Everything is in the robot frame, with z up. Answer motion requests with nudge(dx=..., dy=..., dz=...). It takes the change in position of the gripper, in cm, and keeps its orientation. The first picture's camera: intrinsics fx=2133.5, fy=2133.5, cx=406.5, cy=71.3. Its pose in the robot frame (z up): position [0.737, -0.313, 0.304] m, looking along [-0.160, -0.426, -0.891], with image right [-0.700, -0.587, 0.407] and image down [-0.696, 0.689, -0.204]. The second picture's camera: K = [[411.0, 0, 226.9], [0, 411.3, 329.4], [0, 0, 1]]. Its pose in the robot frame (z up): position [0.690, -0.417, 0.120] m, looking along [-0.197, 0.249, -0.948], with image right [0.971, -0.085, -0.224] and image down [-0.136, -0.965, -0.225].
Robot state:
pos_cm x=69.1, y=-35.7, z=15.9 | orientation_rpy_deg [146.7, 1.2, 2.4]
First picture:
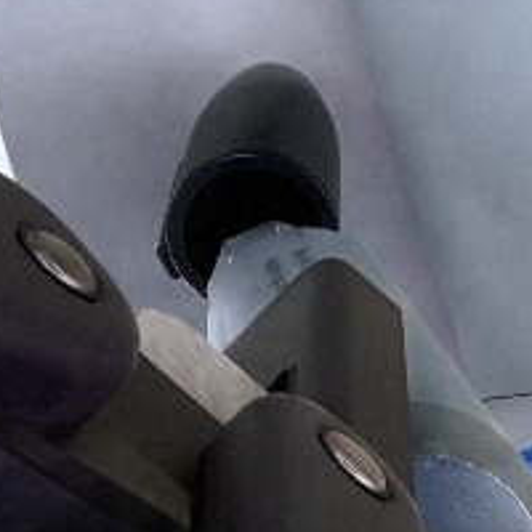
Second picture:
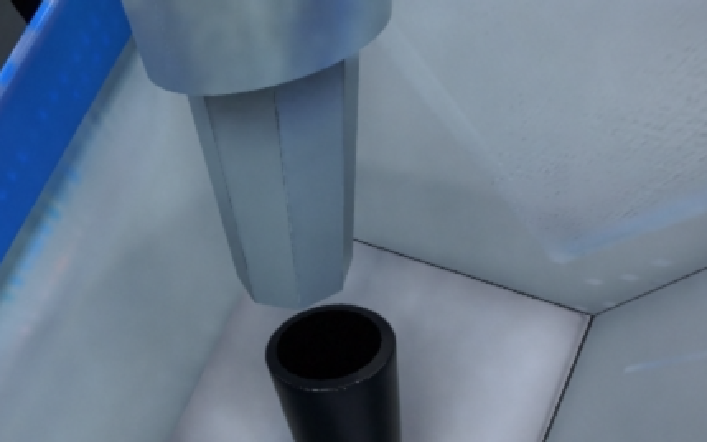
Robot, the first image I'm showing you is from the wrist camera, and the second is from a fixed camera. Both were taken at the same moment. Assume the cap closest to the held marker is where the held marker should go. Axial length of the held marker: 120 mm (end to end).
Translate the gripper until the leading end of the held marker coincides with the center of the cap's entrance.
nudge(dx=0.4, dy=-0.8, dz=-1.6)
